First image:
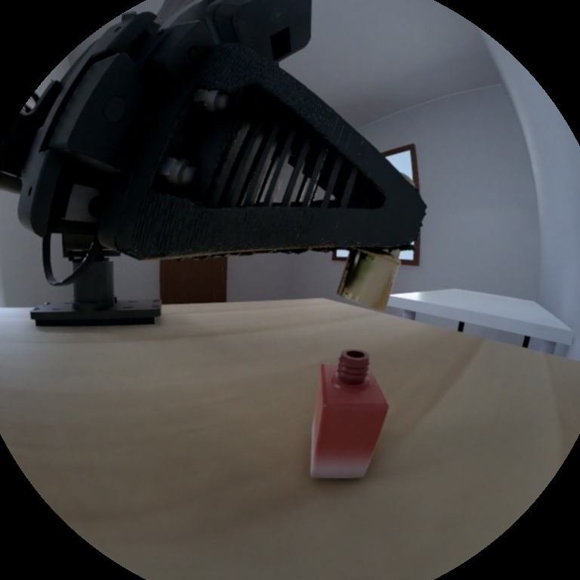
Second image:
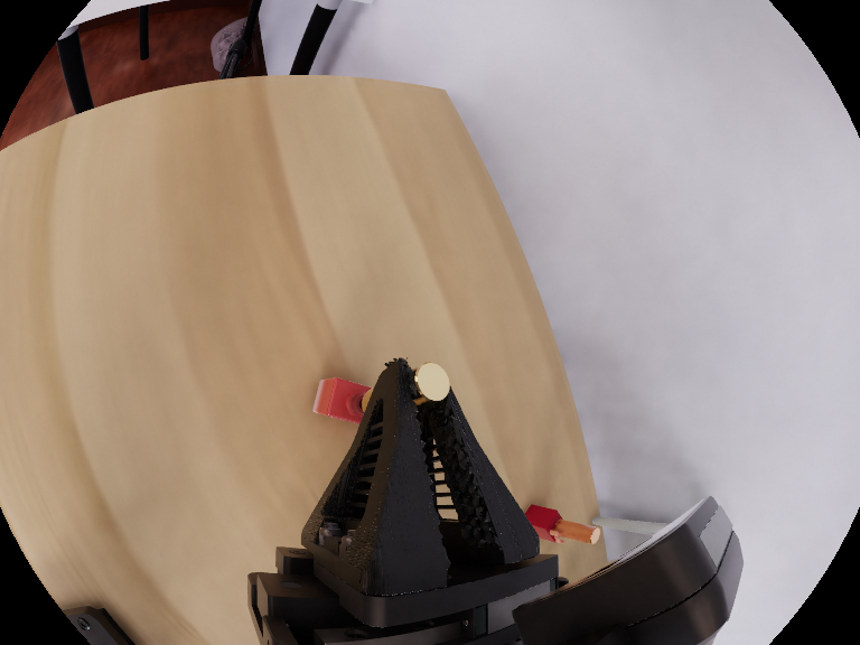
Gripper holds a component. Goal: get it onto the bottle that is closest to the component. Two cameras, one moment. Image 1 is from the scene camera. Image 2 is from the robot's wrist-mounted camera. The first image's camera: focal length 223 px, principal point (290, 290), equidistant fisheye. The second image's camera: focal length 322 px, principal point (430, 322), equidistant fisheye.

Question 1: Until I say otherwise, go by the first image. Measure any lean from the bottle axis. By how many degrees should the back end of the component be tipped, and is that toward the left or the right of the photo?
13°, toward the left.
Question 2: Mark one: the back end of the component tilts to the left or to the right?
right
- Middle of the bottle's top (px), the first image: (355, 354)
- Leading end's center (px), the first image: (360, 301)
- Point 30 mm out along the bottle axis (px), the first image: (364, 266)
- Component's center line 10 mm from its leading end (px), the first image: (370, 271)
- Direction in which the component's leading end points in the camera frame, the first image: [-0.28, 0.95, 0.15]
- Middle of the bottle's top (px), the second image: (365, 404)
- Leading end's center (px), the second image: (378, 405)
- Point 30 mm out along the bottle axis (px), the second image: (389, 405)
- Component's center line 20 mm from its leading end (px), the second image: (400, 396)
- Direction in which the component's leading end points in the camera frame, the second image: [-0.57, 0.40, 0.72]
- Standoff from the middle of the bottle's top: 18.7 mm
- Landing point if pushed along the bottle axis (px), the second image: (364, 404)
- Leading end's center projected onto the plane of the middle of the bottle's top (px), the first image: (354, 353)
